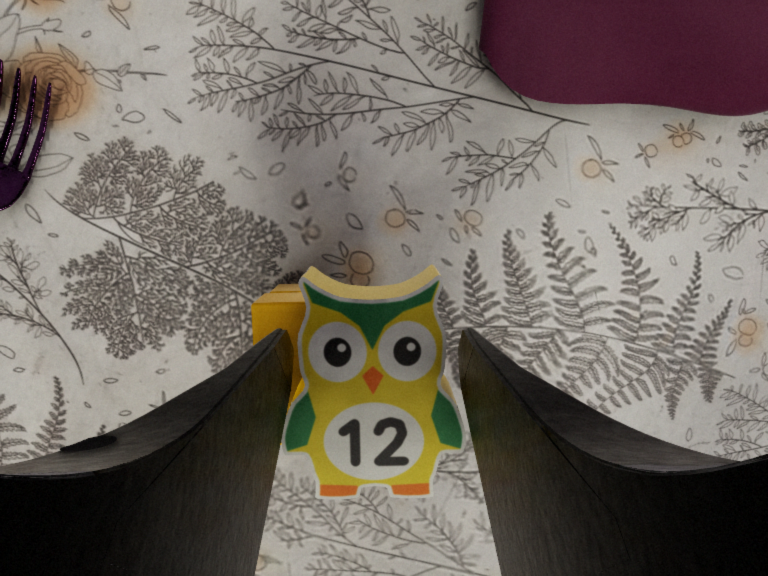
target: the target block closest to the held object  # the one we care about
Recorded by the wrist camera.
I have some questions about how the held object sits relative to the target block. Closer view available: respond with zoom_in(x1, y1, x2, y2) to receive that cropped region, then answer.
zoom_in(210, 166, 620, 576)
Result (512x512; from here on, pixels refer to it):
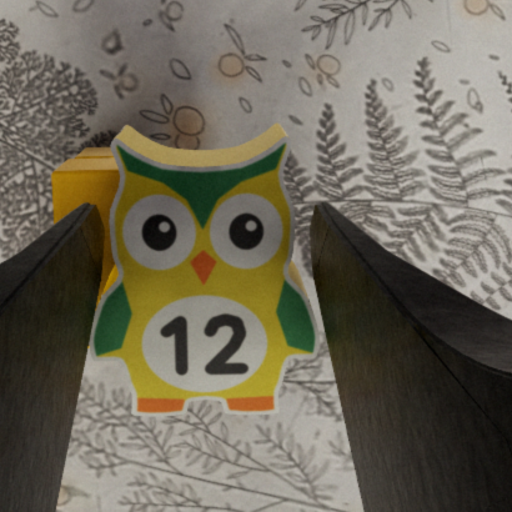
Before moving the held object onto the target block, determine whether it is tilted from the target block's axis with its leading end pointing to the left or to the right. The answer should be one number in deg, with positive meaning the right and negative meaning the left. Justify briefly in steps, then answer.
Leading end at (204, 254)
10 mm back along its center line: (203, 269)
If it were straight, that would be at (206, 266)
The difference has a component of 2.1 px to the left
At about 4.02 px/mm, that's 2.1 / 4.02 = 0.5 mm
Its tail end leans asin(0.5 / 10) = 3° that way, so its leading end points to the right
Answer: 3
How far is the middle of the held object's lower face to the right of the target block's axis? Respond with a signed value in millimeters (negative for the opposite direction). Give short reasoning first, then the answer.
Leading end at (204, 254), target block at (104, 260)
Gap along the axis ≈ 7.1 mm
Pushed straight on, it lands at (202, 246)
Its miss has a component of 96.5 px to the right
Scale that way ≈ 3.66 px/mm
Offset = 96.5 / 3.66 = 26.4 mm
Answer: 26.4
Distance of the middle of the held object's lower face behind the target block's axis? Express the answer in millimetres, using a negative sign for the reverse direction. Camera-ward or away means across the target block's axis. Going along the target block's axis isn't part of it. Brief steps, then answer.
Leading end at (204, 254), target block at (104, 260)
Gap along the axis ≈ 7.1 mm
Pushed straight on, it lands at (202, 246)
Its miss has a component of 22.5 px toward the viewer
Scale that way ≈ 3.55 px/mm
Offset = 22.5 / 3.55 = 6.3 mm
Answer: -6.3
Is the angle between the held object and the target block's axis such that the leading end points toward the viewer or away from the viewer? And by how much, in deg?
5 deg toward
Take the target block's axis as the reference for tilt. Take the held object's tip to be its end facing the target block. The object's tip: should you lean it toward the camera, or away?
away
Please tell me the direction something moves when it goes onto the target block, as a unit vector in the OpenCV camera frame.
[-0.07, -0.13, 0.99]
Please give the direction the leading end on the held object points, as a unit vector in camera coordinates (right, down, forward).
[-0.01, -0.21, 0.98]
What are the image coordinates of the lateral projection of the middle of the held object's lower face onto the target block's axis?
(101, 269)
